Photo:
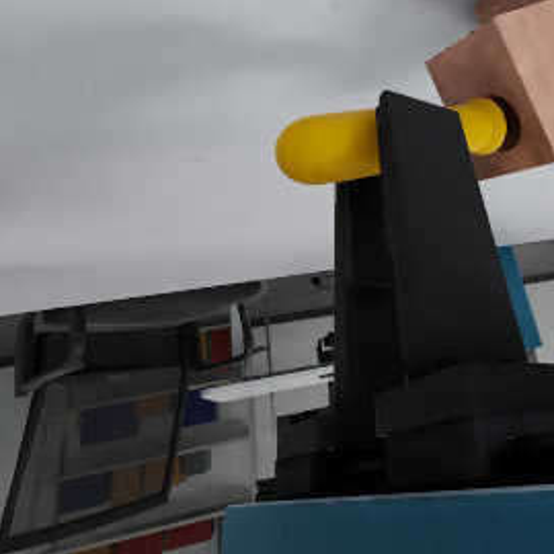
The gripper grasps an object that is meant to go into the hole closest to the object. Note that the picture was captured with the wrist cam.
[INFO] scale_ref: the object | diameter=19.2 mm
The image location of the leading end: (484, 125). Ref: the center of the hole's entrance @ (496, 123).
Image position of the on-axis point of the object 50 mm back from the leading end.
(367, 142)
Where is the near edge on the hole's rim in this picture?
(517, 113)
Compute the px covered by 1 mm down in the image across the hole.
3.0
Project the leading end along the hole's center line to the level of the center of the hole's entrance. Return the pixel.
(490, 122)
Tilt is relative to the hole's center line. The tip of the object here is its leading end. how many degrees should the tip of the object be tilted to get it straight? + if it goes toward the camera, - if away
+8°
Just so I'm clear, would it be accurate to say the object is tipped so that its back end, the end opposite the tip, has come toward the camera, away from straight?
Yes
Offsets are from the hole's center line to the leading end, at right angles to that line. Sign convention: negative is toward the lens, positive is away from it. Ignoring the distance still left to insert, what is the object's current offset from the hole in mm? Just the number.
2.1
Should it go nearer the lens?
Yes
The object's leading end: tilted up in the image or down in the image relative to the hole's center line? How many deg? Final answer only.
down, 12°
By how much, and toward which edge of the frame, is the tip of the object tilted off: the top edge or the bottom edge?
12° toward the bottom edge
